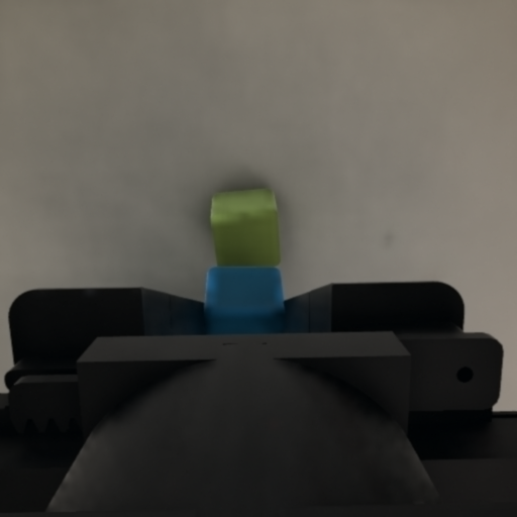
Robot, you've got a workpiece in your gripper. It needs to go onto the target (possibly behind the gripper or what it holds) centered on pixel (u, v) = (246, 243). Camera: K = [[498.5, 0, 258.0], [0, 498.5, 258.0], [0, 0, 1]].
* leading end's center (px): (243, 292)
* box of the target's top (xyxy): [211, 212, 280, 273]
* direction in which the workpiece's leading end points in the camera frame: [-0.03, -0.56, 0.83]
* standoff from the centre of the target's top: 20.7 mm
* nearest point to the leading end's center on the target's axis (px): (248, 269)
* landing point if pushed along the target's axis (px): (242, 264)

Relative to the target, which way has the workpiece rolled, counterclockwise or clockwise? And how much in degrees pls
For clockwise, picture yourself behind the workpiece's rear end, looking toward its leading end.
clockwise, 6°

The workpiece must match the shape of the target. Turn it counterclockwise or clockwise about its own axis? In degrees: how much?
counterclockwise, 6°

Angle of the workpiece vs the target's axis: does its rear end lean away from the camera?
yes

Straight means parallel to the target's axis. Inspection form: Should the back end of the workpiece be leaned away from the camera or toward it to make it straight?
The back end should be leaned 5° toward the camera.

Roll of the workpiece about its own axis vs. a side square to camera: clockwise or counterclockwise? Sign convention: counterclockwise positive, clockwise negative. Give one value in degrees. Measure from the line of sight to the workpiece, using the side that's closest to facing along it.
-1

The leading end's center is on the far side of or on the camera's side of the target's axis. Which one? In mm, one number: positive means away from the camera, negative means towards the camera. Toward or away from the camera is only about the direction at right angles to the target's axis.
9.6

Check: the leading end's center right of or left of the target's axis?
left

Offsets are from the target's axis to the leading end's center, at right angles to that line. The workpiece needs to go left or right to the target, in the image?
Right
